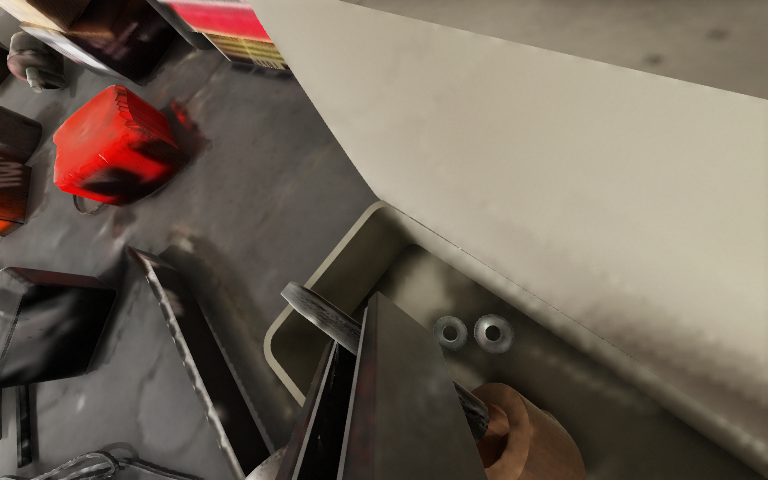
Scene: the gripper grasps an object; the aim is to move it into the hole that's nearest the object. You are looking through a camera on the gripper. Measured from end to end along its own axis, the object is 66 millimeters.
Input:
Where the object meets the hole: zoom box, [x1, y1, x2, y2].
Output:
[430, 360, 550, 480]
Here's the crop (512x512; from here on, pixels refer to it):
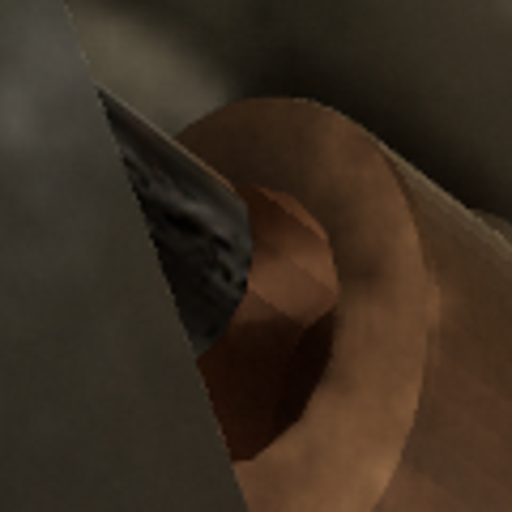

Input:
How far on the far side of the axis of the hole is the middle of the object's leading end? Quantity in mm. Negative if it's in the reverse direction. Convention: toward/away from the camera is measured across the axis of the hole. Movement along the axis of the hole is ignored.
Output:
3.2

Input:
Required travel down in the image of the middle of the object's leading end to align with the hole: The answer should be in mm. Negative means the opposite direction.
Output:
0.5

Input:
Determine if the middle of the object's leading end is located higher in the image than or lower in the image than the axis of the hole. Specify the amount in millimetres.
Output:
Higher, 0.5 mm

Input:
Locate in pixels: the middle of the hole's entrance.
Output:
x=229, y=316

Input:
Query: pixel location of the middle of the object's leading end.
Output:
x=176, y=268

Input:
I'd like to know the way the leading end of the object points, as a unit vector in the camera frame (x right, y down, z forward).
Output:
[0.77, 0.62, 0.12]

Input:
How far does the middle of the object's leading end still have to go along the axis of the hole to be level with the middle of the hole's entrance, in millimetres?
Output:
2.3 mm

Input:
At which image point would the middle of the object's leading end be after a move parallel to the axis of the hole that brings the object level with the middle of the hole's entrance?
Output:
x=201, y=286

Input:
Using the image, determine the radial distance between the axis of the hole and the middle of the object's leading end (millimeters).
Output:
3.3 mm
